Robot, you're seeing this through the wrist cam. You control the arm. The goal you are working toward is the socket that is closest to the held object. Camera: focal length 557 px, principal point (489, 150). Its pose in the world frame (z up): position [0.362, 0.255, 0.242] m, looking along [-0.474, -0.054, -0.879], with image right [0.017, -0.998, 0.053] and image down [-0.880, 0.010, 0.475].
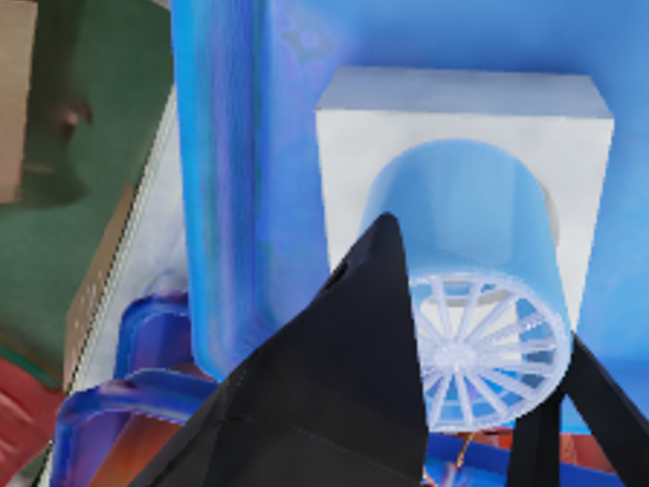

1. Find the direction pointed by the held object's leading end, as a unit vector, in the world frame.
[0.00, -0.01, -1.00]
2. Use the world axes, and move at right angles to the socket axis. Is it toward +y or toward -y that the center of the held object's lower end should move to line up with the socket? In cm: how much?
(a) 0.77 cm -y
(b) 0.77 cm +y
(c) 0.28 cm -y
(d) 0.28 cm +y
c
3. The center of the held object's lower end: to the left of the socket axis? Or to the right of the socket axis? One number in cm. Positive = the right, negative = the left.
-0.28
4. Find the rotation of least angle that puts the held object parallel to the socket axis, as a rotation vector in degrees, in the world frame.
[0, 0, 0]
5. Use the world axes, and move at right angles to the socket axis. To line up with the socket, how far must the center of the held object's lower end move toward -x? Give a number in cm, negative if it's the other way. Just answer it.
0.85
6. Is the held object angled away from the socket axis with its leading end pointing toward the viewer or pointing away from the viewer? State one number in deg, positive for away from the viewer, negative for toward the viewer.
0
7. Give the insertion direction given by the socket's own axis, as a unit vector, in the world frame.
[0.00, 0.00, -1.00]
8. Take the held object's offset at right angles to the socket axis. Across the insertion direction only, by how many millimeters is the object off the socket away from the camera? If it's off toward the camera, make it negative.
-8.5 mm
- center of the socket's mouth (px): (465, 236)
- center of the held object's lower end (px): (455, 217)
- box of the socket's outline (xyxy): [368, 152, 559, 307]
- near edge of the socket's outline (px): (464, 152)
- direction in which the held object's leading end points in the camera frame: [-0.04, -0.48, 0.88]
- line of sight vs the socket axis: 37°
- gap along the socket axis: 0.19 cm
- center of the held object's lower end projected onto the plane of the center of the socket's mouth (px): (455, 214)
